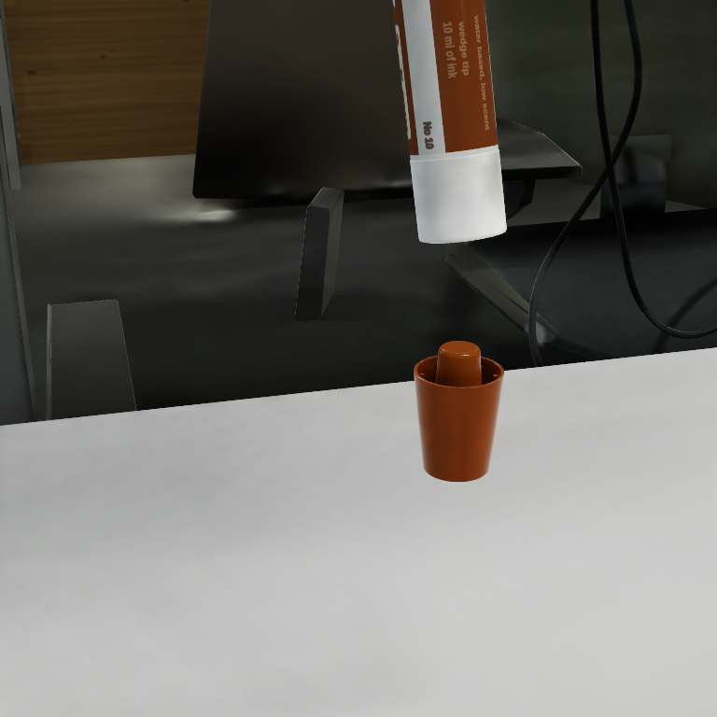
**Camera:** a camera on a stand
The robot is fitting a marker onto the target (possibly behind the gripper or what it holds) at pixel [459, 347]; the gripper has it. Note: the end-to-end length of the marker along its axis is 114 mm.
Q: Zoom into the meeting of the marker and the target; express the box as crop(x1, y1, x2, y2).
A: crop(260, 70, 630, 440)
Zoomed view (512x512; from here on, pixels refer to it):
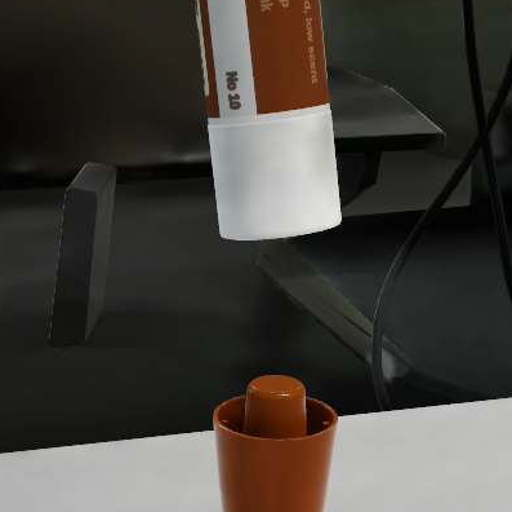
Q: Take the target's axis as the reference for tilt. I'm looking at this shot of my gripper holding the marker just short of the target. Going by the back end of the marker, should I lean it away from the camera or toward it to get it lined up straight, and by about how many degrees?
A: Toward the camera, 8°
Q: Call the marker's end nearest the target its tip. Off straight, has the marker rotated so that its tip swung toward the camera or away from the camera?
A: Toward the camera
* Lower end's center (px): [280, 229]
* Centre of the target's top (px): [276, 383]
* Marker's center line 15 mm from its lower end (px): [270, 126]
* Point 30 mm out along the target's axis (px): [281, 190]
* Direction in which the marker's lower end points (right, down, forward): [0.13, 0.96, 0.23]
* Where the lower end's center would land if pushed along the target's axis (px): [276, 383]
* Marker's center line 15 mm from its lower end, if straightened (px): [283, 127]
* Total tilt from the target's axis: 11 degrees
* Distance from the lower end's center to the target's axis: 0.2 mm
